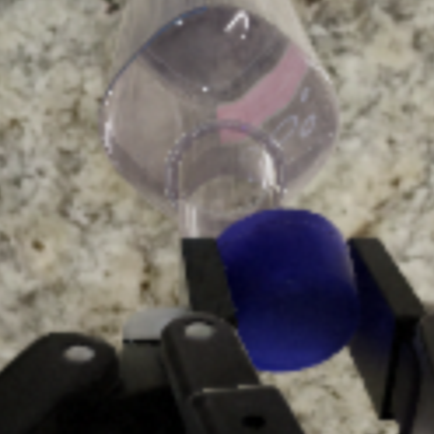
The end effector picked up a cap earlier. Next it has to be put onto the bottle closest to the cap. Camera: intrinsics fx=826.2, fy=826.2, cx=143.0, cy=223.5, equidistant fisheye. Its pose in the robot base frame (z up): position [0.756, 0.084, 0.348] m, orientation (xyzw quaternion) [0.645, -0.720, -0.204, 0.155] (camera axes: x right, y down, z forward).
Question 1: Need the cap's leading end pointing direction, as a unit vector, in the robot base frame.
[0.22, 0.03, -0.98]

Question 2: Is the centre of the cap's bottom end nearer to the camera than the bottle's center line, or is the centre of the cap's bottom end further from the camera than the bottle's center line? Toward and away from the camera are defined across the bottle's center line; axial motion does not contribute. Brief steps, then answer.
Leading end at (277, 261), bottle at (230, 216)
Gap along the axis ≈ 25.4 mm
Pushed straight on, it lands at (266, 203)
Its miss has a component of 7.5 px nearer to the camera
Scale that way ≈ 3.72 px/mm
Offset = 7.5 / 3.72 = 2.0 mm
=> Nearer

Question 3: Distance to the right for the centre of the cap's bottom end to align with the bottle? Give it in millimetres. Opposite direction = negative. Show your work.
Leading end at (277, 261), bottle at (230, 216)
Gap along the axis ≈ 25.4 mm
Pushed straight on, it lands at (266, 203)
Its miss has a component of 37.6 px to the right
Scale that way ≈ 4.24 px/mm
Offset = 37.6 / 4.24 = 8.9 mm
=> -8.9

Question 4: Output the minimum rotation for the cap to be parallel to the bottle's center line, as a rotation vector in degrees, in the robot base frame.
[-2, 12, 0]

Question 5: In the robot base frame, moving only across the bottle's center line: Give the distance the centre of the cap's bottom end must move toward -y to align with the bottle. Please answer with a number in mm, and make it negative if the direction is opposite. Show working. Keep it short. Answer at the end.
Move to the right ≈ -8.9 mm, along [0.07, -1.00, 0.00]
Move further from the camera ≈ 2.0 mm, along [-1.00, -0.07, 0.00]
y: -8.9 × -1.0 + 2.0 × -0.07 = 8.8 mm
=> -8.8

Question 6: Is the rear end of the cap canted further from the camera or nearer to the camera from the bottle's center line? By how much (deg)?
13 deg further

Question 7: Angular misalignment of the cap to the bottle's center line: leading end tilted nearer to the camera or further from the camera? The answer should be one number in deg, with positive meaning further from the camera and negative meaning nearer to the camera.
-13

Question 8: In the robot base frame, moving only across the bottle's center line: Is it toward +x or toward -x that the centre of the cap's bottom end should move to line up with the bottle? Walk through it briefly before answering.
Move to the right ≈ -8.9 mm, along [0.07, -1.00, 0.00]
Move further from the camera ≈ 2.0 mm, along [-1.00, -0.07, 0.00]
x: -8.9 × 0.07 + 2.0 × -1.0 = -2.6 mm
=> -x

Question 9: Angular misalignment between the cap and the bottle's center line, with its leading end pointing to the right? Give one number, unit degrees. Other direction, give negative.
-1
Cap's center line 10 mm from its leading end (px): (283, 296)
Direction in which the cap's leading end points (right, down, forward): [-0.01, -0.67, 0.75]
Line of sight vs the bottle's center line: 29 deg
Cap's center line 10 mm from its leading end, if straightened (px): (282, 288)
